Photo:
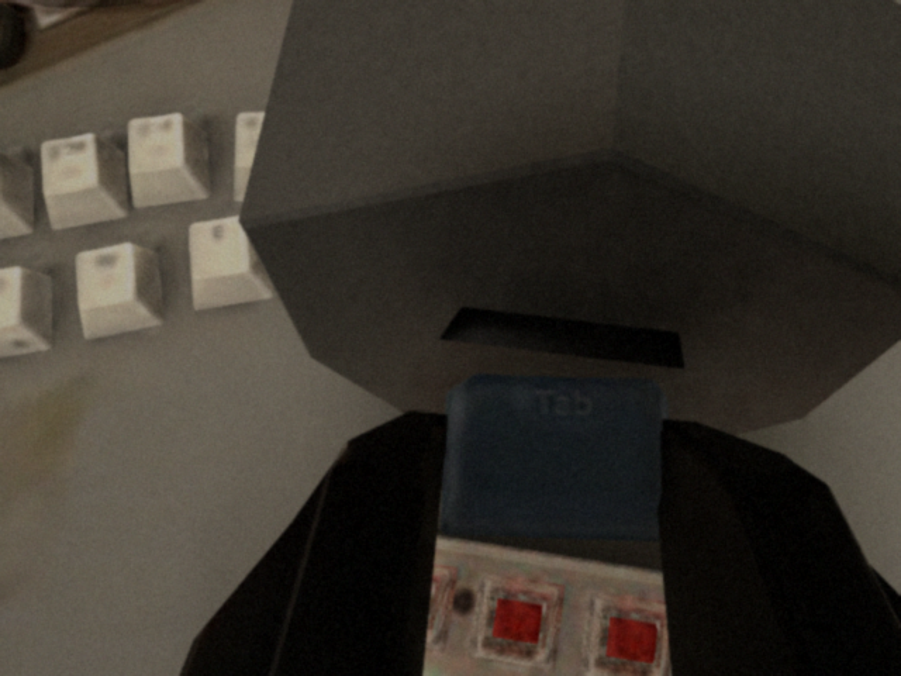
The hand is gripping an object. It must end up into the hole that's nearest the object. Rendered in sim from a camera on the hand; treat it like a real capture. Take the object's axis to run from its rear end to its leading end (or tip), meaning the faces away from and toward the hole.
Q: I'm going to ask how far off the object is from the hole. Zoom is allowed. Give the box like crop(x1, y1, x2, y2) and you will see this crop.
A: crop(370, 196, 850, 676)
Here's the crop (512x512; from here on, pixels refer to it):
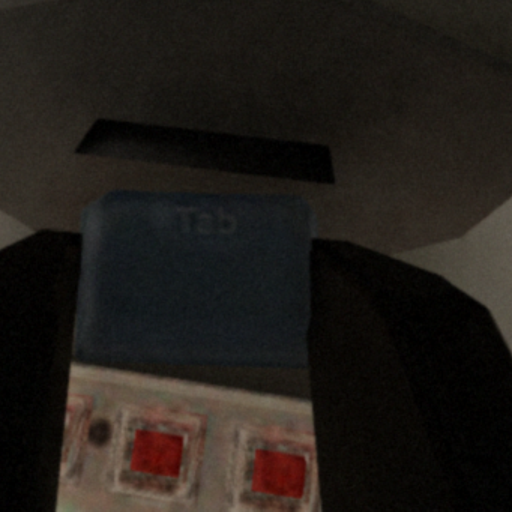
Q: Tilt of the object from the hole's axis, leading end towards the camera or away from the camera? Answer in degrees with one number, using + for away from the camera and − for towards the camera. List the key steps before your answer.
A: Leading end at (201, 197)
10 mm back along its center line: (202, 284)
If it were straight, that would be at (193, 283)
The difference has a component of 0.0 px towards the camera
At about 2.1 px/mm, that's 0.0 / 2.1 = 0.0 mm
Its rear end leans asin(0.0 / 10) = 0° that way
=> 0
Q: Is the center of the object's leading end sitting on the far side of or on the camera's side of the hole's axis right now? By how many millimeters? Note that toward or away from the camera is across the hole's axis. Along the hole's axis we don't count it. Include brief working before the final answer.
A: Leading end at (201, 197), hole at (207, 151)
Gap along the axis ≈ 3.2 mm
Pushed straight in, it lands at (204, 171)
Its miss has a component of 20.2 px away from the camera
Scale that way ≈ 3.12 px/mm
Offset = 20.2 / 3.12 = 6.5 mm
=> far side, 6.5 mm
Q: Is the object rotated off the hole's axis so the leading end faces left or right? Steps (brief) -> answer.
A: Leading end at (201, 197)
10 mm back along its center line: (202, 284)
If it were straight, that would be at (193, 283)
The difference has a component of 9.3 px right
At about 9.14 px/mm, that's 9.3 / 9.14 = 1.0 mm
Its rear end leans asin(1.0 / 10) = 6° that way, so its leading end points left
=> left
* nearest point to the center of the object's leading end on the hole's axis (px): (204, 179)
